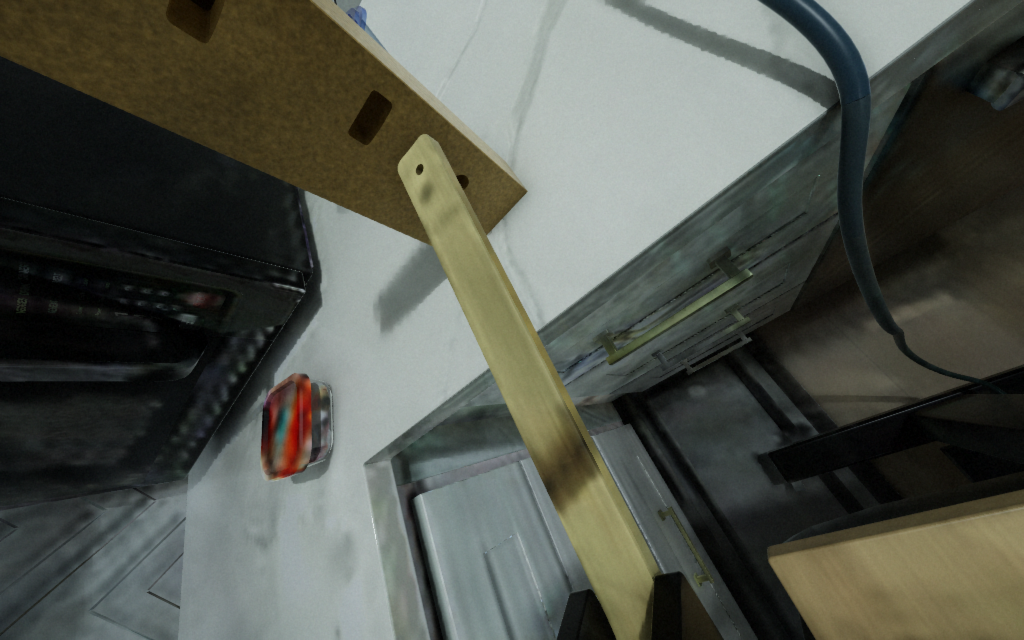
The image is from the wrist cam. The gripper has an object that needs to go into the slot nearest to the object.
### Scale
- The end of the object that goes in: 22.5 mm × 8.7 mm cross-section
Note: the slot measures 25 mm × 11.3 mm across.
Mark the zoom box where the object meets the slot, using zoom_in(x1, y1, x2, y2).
zoom_in(250, 40, 530, 320)
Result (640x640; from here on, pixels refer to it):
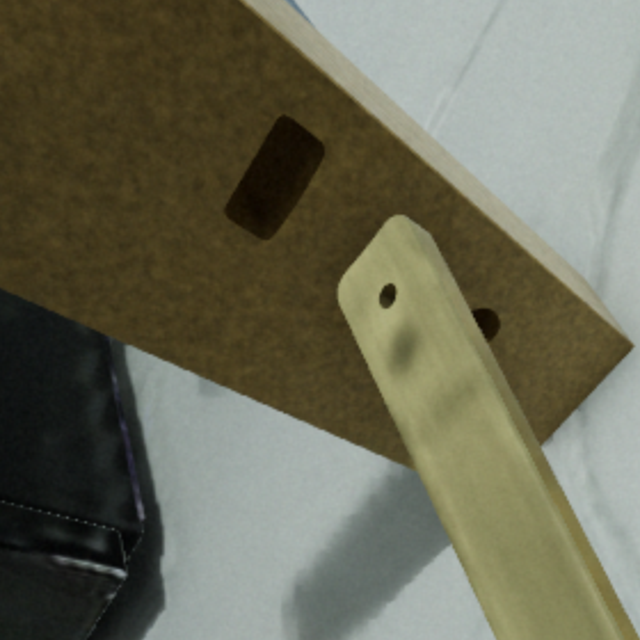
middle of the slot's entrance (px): (275, 181)
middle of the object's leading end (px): (378, 255)
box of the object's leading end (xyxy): [338, 210, 417, 295]
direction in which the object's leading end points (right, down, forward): [-0.43, -0.85, 0.30]
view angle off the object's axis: 41.5 deg
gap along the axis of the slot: 29.8 mm
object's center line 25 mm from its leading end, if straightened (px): (416, 327)
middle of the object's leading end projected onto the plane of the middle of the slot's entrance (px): (341, 183)
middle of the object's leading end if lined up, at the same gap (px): (308, 256)

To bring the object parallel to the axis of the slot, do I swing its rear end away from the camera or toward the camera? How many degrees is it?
toward, 10.6 deg

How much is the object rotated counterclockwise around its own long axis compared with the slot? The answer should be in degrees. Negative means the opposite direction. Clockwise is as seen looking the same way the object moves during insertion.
-0.2

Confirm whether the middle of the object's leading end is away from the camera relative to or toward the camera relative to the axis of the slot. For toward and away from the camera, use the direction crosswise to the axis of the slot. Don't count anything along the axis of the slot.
away
